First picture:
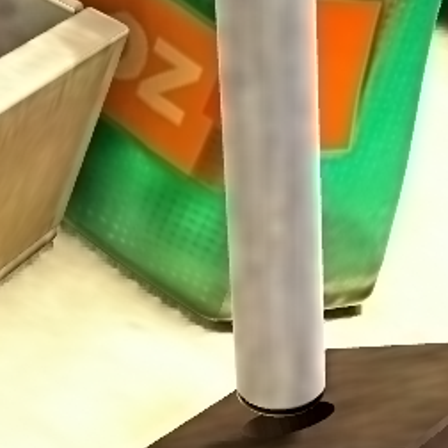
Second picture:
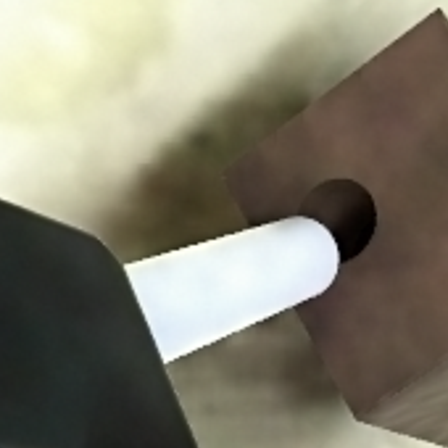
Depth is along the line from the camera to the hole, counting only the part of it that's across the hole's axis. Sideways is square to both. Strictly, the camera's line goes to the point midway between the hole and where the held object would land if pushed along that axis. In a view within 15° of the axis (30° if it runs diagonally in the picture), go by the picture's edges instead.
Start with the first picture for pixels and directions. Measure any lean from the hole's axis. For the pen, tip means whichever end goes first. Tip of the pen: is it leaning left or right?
Left.
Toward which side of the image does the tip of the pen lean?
Left
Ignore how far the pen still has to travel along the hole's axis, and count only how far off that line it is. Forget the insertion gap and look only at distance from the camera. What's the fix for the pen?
Move it away from the camera.
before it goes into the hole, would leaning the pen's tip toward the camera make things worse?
no
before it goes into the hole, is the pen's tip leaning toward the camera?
no
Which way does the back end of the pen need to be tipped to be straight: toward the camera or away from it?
The back end needs to be tipped away from the camera.
